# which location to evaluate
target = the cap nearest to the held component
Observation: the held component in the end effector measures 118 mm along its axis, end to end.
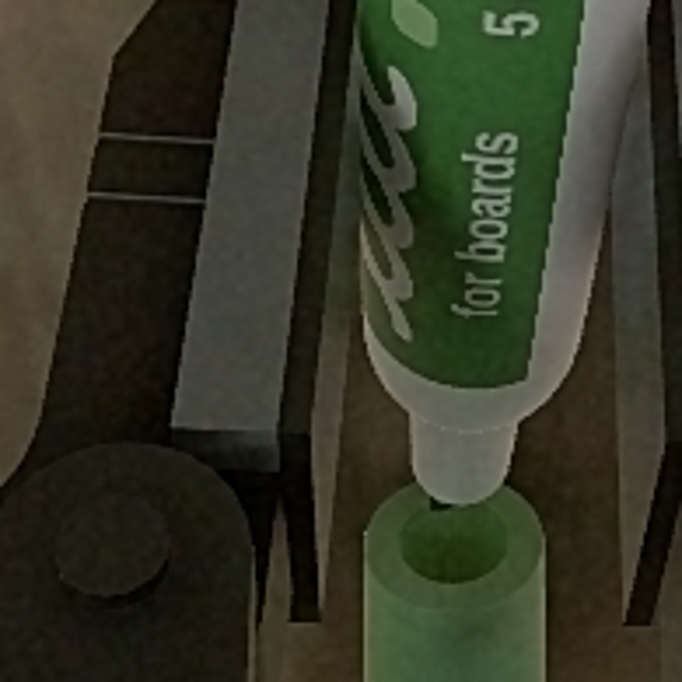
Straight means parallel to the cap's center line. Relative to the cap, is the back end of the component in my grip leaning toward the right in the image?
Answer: Yes
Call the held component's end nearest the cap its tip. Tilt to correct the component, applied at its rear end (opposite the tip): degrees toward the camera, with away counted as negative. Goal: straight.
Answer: -16°
